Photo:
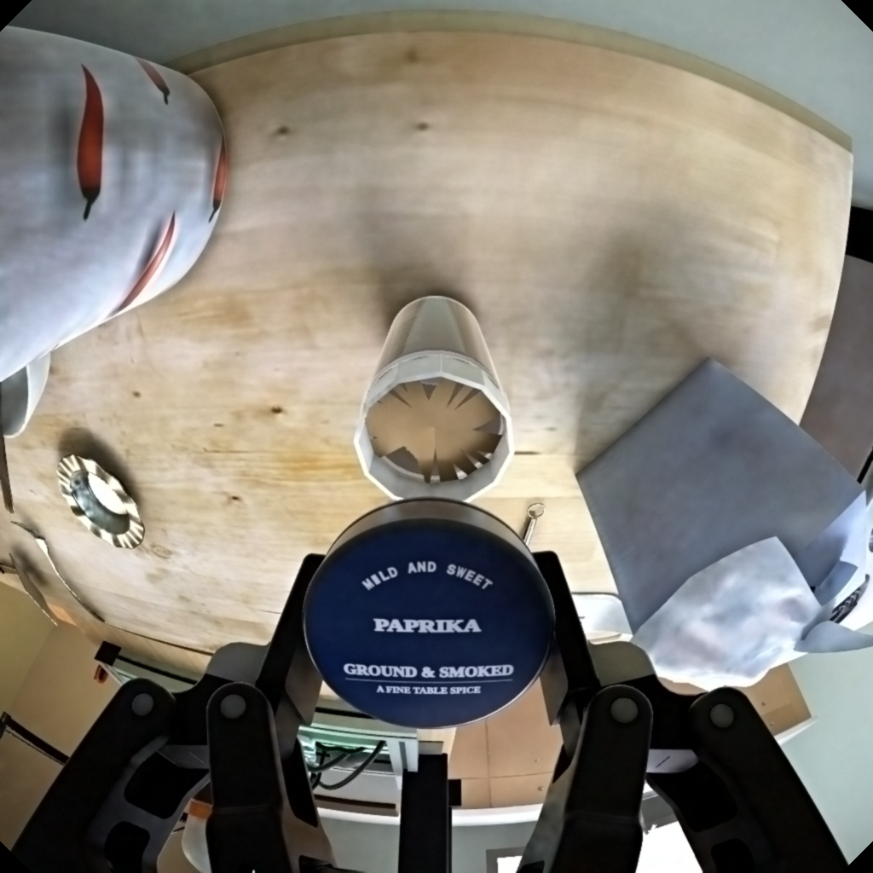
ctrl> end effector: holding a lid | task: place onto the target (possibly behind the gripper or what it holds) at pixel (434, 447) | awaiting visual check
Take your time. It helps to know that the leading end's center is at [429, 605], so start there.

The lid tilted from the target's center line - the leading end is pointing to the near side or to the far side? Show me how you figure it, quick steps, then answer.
If it were straight, the lid would be seen about 55° from end-on
It's seen about 28° from end-on
Its back end leans 55 - 28 = 27° to the near side, so its leading end points to the far side
=> Far side
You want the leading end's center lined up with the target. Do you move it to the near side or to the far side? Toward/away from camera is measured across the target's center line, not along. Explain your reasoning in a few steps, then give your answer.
Leading end at [429, 605], target at [434, 447]
Gap along the axis ≈ 41.4 mm
Pushed straight on, it lands at [432, 492]
Its miss has a component of 44.7 px to the far side
Scale that way ≈ 2.77 px/mm
Offset = 44.7 / 2.77 = 16.1 mm
=> Near side
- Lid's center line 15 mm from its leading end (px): [427, 640]
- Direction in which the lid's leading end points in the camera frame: [0.01, -0.08, 1.00]
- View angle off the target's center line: 33°
